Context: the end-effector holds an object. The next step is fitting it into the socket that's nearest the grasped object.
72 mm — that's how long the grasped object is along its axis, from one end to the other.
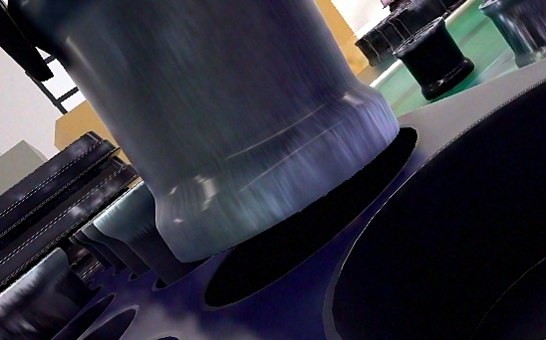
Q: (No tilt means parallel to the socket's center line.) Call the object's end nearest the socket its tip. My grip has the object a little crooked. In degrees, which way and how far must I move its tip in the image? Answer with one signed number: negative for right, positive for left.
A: -7.7°
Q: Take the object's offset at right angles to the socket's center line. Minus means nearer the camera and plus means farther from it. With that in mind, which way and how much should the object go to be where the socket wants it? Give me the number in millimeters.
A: -3.5 mm
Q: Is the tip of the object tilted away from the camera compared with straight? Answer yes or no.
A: no
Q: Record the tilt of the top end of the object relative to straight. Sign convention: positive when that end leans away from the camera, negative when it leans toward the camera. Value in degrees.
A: 1.8°
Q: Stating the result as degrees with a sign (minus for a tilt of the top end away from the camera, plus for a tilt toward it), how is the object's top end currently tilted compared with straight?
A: -1.8°
